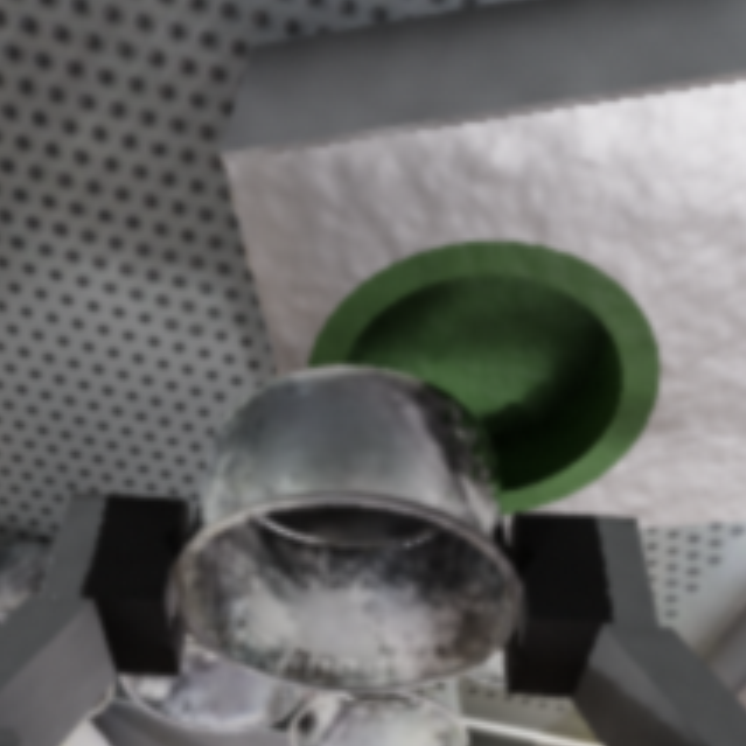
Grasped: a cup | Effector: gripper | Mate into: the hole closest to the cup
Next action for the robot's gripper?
Swing the cup's tail end 6 degrees towards the camera, pivoting on its leading end. Shift the cup 18 mm right and 2 mm away from the camera. Then push it straight in.
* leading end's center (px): [351, 463]
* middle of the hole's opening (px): [478, 395]
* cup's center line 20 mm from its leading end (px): [345, 583]
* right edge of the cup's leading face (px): [495, 462]
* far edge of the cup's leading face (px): [359, 548]
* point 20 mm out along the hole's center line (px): [486, 487]
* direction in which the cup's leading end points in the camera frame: [0.07, -0.75, 0.66]
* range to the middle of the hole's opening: 15.2 cm
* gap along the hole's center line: 17 mm
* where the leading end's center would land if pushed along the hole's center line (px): [356, 388]
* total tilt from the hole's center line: 6 degrees
